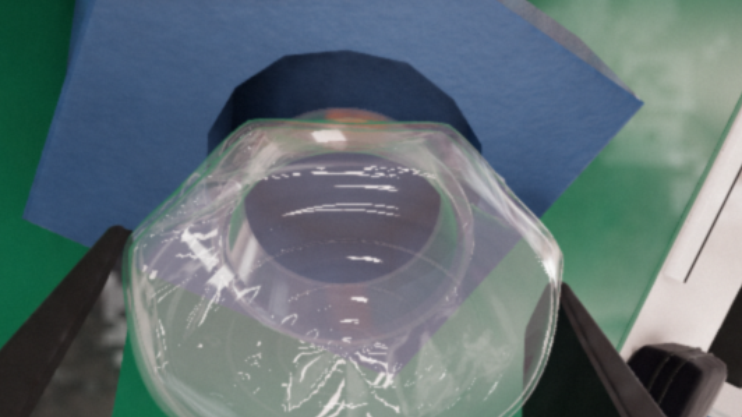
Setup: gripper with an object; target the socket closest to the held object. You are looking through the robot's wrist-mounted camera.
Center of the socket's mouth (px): (343, 189)
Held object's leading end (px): (343, 206)
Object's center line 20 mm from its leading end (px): (344, 264)
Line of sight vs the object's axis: 30°
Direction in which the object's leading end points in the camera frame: [-0.05, -0.57, 0.82]
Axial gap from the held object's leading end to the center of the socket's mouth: 7 mm
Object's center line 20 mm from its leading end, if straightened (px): (337, 265)
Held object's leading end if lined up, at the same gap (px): (342, 206)
